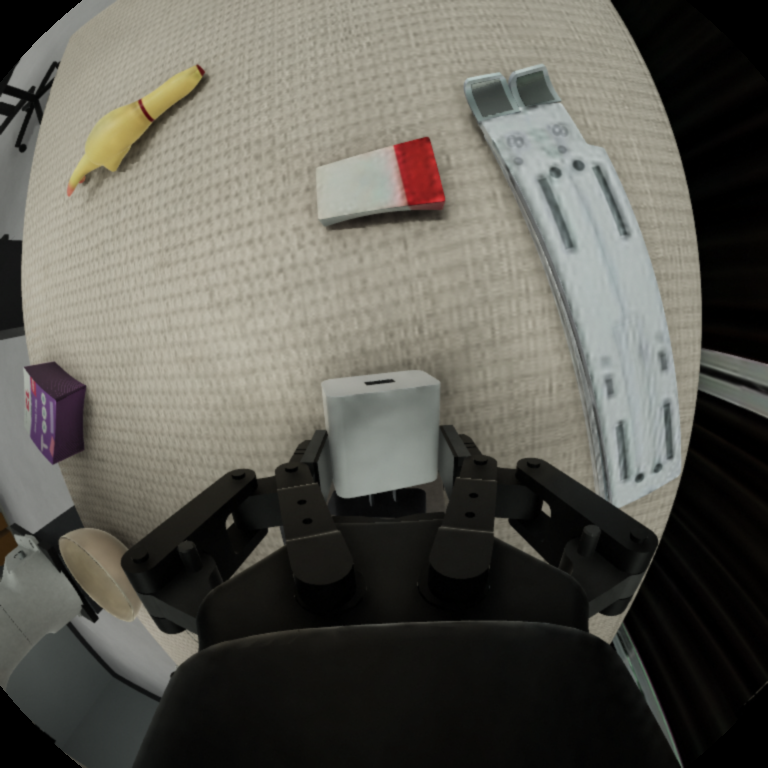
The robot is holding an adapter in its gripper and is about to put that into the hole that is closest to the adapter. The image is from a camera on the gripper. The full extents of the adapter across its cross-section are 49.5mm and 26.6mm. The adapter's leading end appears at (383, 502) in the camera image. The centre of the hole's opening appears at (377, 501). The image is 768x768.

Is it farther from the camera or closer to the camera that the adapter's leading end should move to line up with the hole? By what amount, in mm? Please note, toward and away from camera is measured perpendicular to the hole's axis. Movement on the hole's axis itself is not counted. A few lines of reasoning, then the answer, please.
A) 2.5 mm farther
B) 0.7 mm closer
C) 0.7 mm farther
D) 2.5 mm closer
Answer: Leading end at (383, 502), hole at (377, 501)
Gap along the axis ≈ 0.6 mm
Pushed straight in, it lands at (384, 503)
Its miss has a component of 2.6 px closer to the camera
Scale that way ≈ 1.05 px/mm
Offset = 2.6 / 1.05 = 2.5 mm
Final answer: A

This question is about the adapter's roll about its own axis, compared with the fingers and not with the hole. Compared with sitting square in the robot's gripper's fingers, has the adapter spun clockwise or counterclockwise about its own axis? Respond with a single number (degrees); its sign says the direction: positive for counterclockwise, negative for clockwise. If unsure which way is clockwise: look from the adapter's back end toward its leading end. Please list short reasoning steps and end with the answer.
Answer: Across its leading end, its midline runs from (370, 505) to (397, 500)
Square in the fingers, that would run from (370, 503) to (397, 502)
So it's rolled about 15° counterclockwise
Final answer: 15

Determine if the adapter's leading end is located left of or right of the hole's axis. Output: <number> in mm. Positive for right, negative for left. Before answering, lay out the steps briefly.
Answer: Leading end at (383, 502), hole at (377, 501)
Gap along the axis ≈ 0.6 mm
Pushed straight in, it lands at (384, 503)
Its miss has a component of 6.8 px right
Scale that way ≈ 1.93 px/mm
Offset = 6.8 / 1.93 = 3.5 mm
Final answer: 3.5

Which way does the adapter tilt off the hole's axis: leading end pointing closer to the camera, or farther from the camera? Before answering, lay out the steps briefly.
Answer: Leading end at (383, 502)
50 mm back along its center line: (380, 413)
If it were straight, that would be at (379, 411)
The difference has a component of 2.3 px closer to the camera
At about 0.69 px/mm, that's 2.3 / 0.69 = 3.3 mm
Its back end leans asin(3.3 / 50) = 4° that way, so its leading end points farther from the camera
Final answer: farther

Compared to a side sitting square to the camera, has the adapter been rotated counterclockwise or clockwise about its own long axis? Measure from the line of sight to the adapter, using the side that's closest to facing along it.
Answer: counterclockwise

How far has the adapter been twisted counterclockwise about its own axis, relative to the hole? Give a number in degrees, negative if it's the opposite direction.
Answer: 22

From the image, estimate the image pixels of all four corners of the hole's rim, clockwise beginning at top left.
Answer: (335, 486), (425, 488), (426, 517), (323, 514)

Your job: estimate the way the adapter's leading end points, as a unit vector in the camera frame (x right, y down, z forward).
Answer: [0.03, 0.96, 0.29]

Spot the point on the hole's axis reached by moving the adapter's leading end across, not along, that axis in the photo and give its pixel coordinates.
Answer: (377, 500)
